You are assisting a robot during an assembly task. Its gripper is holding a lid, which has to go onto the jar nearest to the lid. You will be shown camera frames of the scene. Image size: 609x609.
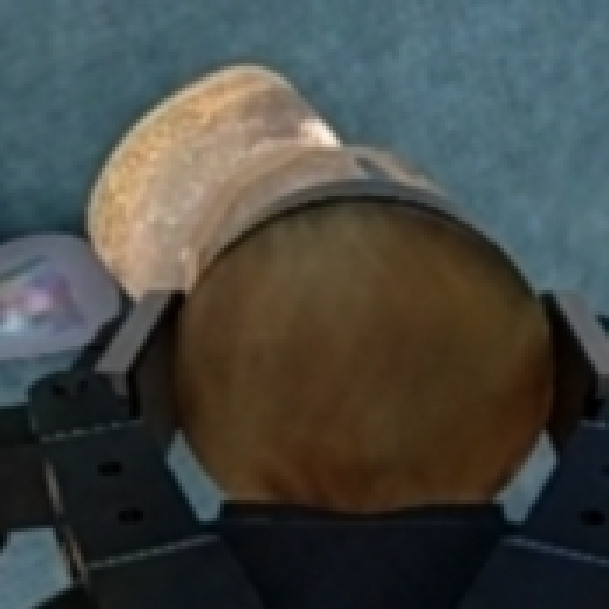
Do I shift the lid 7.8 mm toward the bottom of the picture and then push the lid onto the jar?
No. That move goes the wrong way. Swing the lid's back end 20° to the right and 4° toward the top of the picture, pivoting on its leading end. Shift the lid 7.8 mm toward the top of the picture. Then slide it straight on.
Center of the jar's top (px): [340, 294]
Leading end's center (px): [362, 351]
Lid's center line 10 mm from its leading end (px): [362, 373]
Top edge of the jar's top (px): [340, 146]
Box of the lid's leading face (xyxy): [189, 177, 537, 501]
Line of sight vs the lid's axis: 22°
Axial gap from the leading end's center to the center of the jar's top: 13.2 mm
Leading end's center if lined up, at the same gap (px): [363, 311]
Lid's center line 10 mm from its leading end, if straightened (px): [382, 368]
